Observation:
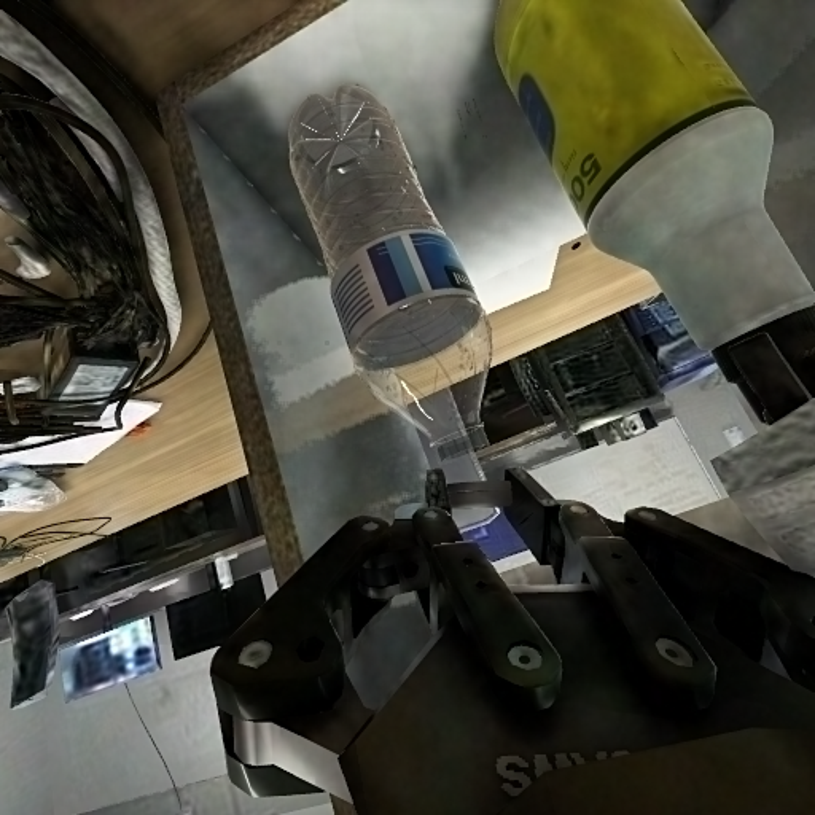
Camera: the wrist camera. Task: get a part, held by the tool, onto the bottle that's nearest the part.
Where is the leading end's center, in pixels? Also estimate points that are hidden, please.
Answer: (476, 482)

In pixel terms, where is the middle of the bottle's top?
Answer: (463, 453)

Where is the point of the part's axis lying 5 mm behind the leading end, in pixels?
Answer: (477, 495)

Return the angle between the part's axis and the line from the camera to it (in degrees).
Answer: 88 deg

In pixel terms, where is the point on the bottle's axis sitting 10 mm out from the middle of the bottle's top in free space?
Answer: (472, 474)

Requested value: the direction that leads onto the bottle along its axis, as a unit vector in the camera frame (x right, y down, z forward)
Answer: [-0.34, -0.91, 0.25]

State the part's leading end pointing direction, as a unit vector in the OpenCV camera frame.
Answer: [-0.05, -0.97, 0.23]

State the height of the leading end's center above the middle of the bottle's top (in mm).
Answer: 14.2 mm

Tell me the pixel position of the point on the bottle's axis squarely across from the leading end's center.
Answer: (475, 484)

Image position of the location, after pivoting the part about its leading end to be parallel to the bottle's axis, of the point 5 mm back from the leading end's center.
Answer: (481, 494)

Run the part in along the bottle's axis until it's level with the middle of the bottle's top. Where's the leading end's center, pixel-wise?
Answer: (463, 449)

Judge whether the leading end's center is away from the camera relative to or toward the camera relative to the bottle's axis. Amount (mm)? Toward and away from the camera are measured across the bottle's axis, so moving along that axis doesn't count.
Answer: Can't tell exactly from this view: probably between 20.0 mm toward and 9.0 mm away. A closer look or another angle would help.

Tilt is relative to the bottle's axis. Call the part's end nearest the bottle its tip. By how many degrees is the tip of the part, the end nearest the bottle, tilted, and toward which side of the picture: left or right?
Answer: 17° to the right

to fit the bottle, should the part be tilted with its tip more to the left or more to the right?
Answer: left
